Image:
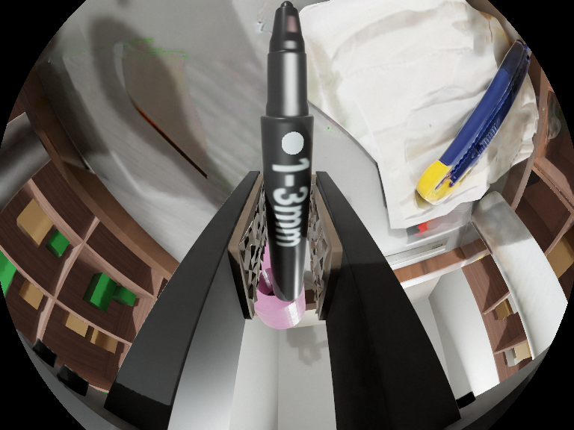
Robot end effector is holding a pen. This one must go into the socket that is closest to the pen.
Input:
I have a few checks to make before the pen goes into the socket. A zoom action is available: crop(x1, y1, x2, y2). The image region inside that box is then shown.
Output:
crop(200, 190, 380, 370)
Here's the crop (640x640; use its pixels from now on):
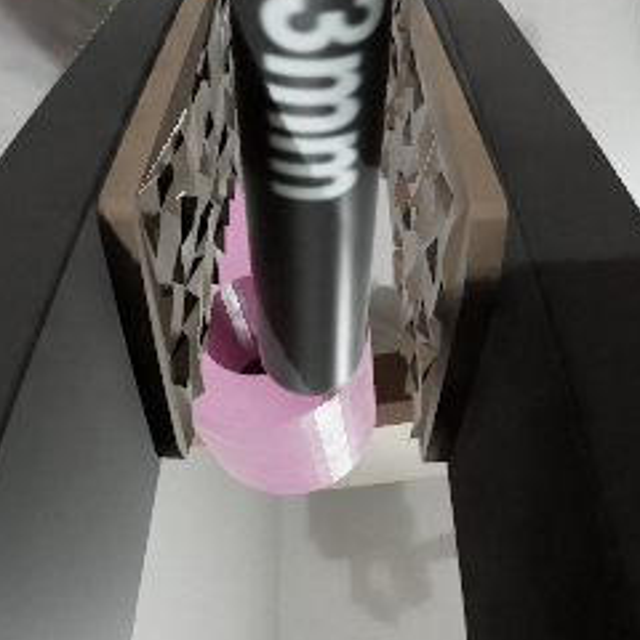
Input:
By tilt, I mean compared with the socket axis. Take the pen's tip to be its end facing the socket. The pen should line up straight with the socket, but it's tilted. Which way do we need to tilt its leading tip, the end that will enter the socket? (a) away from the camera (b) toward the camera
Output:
a
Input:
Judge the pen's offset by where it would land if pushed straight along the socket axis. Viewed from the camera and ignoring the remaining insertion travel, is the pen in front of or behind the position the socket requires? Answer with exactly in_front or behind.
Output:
in_front
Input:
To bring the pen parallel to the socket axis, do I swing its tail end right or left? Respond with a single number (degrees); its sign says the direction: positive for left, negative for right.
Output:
7
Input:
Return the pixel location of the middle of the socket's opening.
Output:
[256, 322]
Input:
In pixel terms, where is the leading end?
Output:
[311, 357]
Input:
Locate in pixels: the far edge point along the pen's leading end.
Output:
[298, 319]
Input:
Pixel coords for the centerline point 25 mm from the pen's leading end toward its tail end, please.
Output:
[311, 254]
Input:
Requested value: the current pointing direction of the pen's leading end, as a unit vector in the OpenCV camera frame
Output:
[0.00, 0.80, 0.59]
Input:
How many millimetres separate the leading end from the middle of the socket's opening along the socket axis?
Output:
2.0 mm
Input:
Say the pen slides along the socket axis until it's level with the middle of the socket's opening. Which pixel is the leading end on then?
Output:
[312, 362]
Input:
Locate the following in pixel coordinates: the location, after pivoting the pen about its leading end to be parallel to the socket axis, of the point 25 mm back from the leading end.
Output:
[291, 272]
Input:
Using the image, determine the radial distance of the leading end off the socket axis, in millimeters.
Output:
12.0
